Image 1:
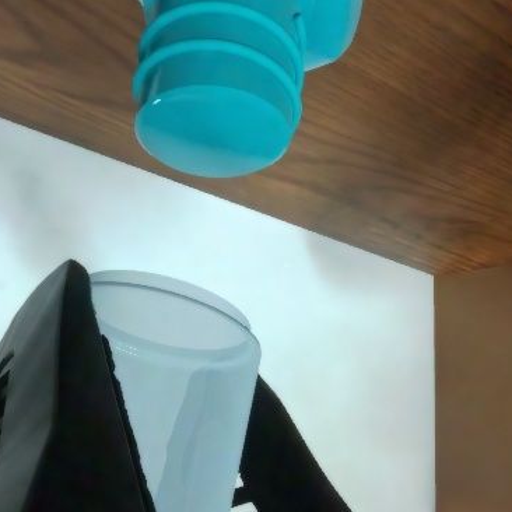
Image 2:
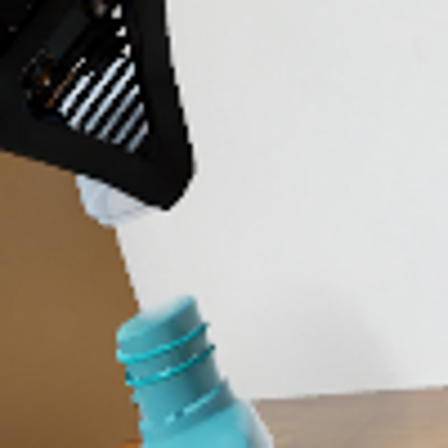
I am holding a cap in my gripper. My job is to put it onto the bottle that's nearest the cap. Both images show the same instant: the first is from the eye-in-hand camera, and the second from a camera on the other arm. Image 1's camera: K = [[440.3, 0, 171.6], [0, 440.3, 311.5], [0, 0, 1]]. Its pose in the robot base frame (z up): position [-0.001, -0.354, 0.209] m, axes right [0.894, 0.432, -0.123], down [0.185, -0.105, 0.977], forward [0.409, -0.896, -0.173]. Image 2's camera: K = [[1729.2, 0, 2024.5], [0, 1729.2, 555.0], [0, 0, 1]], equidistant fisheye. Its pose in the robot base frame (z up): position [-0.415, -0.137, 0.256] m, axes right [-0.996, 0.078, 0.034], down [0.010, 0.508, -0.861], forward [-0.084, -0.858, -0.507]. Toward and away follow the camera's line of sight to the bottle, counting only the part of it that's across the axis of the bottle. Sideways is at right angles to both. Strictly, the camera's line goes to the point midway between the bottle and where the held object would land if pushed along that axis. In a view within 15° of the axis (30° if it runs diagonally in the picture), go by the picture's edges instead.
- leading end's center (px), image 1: [161, 315]
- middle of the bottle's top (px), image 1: [210, 143]
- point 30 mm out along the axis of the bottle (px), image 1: [190, 316]
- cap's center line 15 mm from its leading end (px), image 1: [138, 402]
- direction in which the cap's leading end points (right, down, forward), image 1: [0.23, -0.90, 0.38]
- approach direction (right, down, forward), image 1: [0.12, -0.98, 0.17]
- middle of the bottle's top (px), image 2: [154, 313]
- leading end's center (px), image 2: [142, 194]
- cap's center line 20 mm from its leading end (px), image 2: [124, 123]
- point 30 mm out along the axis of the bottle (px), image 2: [122, 203]
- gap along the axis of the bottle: 30 mm
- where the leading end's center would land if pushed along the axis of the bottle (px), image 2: [174, 302]
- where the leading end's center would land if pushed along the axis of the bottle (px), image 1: [182, 154]
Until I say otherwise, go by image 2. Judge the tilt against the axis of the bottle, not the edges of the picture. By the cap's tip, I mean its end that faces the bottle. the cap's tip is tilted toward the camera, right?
no
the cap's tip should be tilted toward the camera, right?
yes
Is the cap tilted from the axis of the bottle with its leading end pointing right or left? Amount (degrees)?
right, 0.9°
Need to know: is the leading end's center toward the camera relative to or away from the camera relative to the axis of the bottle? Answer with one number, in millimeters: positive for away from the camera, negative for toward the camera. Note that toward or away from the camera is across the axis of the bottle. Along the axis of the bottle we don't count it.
+1
